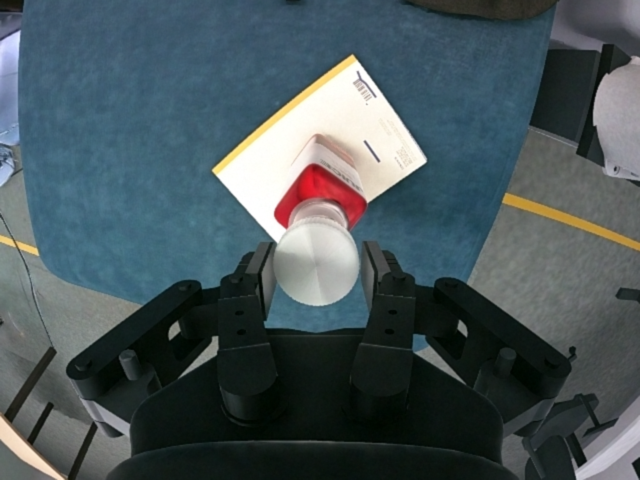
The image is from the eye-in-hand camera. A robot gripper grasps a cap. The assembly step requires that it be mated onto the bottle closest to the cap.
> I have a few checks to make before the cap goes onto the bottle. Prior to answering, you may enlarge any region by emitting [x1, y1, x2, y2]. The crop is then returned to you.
[230, 140, 400, 310]
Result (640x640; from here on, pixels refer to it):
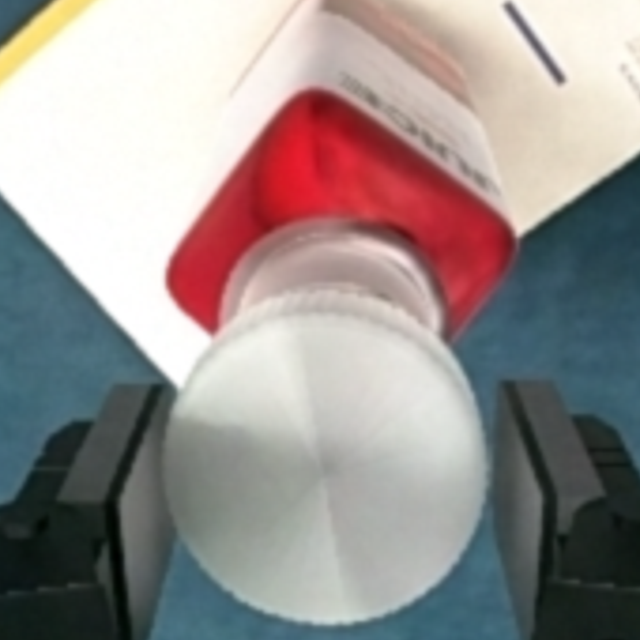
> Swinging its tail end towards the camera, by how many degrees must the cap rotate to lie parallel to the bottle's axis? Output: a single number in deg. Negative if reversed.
-16
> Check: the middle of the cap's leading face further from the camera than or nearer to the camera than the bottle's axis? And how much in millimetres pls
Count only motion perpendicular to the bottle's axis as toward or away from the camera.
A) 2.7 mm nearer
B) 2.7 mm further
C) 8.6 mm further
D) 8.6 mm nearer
D
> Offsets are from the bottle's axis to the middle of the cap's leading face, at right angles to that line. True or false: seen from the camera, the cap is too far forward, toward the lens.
True
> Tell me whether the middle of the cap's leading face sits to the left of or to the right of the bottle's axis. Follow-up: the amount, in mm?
Left, 0.4 mm
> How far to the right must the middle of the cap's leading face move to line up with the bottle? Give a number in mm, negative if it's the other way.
0.4
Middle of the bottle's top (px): (332, 379)
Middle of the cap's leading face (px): (328, 436)
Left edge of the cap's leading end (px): (177, 431)
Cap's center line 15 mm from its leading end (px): (326, 469)
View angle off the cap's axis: 15°
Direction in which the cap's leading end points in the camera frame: [0.01, -0.22, 0.98]
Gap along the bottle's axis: 32.1 mm
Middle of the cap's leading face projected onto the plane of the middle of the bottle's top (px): (331, 331)
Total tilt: 16°
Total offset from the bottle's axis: 8.6 mm
